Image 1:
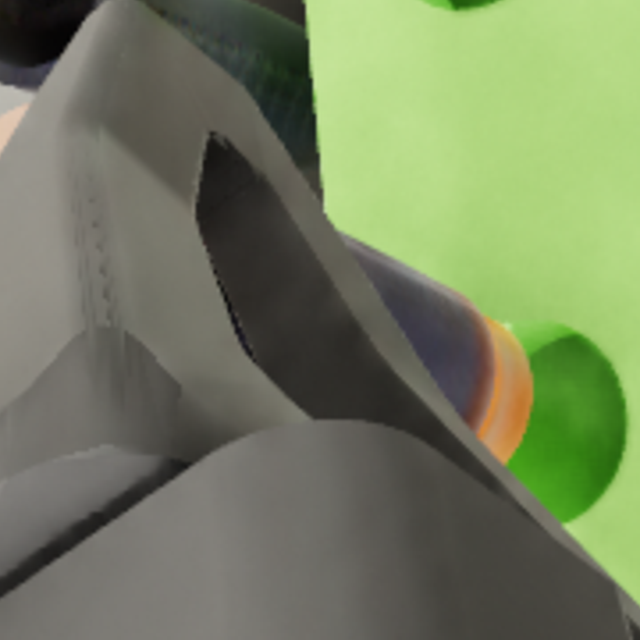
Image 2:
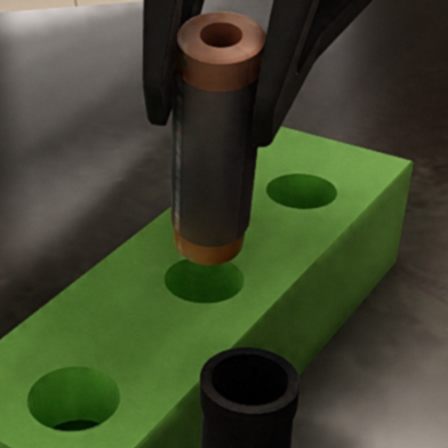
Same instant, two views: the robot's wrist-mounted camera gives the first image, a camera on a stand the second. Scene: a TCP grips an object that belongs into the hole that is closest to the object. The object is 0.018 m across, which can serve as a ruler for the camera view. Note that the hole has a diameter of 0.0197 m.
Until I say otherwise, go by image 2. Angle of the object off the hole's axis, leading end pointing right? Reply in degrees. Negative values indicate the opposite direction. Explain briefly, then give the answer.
Leading end at [208, 240]
50 mm back along its center line: [219, 67]
If it were straight, that would be at [214, 35]
The difference has a component of 5.2 px right
At about 5.07 px/mm, that's 5.2 / 5.07 = 1.0 mm
Its rear end leans asin(1.0 / 50) = 1° that way, so its leading end points left
=> -1
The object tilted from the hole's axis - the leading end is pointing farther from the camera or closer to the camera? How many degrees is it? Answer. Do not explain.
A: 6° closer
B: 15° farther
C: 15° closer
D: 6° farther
B
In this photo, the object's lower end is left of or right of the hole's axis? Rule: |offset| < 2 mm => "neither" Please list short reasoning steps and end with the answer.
Leading end at [208, 240], hole at [204, 279]
Gap along the axis ≈ 13.0 mm
Pushed straight in, it lands at [207, 284]
Its miss has a component of 3.5 px right
Scale that way ≈ 4.09 px/mm
Offset = 3.5 / 4.09 = 0.9 mm
=> neither
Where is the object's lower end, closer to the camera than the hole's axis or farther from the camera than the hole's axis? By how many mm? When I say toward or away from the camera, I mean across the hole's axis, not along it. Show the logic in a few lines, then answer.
Image 2: leading end at [208, 240], hole at [204, 279]
Image 1: leading end at [456, 404], hole at [529, 424]
Let g be the gap along the axis, d the offset away from image 2's camera, and s the offset to the right in image 2
s ≈ 0.9 mm
In image 2 it looks 9.2 mm out along the axis: 0.81 g + 0.59 d = 9.2
In image 1 it looks 6.7 mm out along the axis: 0.36 g - 0.68 d + 0.65 s = 6.7
Solving: g = 12.9 mm, d = -2.2 mm
=> closer, 2.2 mm
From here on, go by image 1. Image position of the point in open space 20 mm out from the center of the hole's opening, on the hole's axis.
[447, 414]
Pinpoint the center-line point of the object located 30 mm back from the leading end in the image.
[254, 316]
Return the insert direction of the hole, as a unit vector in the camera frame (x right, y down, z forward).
[0.33, 0.26, 0.91]
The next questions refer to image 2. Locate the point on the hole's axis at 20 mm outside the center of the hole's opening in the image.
[205, 210]
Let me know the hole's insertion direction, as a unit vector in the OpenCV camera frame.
[0.05, 0.81, 0.58]
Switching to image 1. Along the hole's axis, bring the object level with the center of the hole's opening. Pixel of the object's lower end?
[508, 411]
